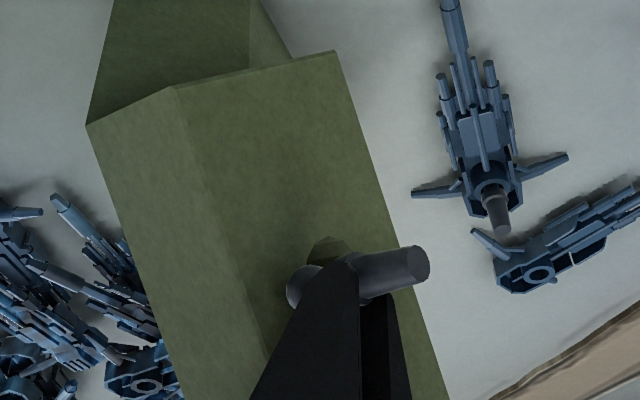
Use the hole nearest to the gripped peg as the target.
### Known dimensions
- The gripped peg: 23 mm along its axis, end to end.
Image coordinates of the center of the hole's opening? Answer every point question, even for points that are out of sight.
[334, 277]
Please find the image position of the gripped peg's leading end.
[293, 294]
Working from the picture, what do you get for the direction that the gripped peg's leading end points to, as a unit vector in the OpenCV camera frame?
[-0.71, 0.25, 0.66]
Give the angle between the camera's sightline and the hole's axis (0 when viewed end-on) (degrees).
48
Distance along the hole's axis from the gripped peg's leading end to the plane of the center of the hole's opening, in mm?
2.9 mm
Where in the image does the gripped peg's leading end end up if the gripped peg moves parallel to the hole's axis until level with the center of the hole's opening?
[280, 296]
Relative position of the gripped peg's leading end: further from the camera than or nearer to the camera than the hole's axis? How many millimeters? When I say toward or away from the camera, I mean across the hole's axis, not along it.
12.5 mm nearer
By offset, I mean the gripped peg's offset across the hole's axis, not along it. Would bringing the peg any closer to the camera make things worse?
Yes
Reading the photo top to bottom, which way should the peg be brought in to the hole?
Toward the top
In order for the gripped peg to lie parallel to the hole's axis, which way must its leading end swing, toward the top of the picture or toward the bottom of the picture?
up
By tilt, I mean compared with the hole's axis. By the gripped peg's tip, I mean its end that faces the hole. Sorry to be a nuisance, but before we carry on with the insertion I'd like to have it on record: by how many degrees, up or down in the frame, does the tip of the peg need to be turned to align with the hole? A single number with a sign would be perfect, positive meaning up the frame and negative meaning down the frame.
+5°
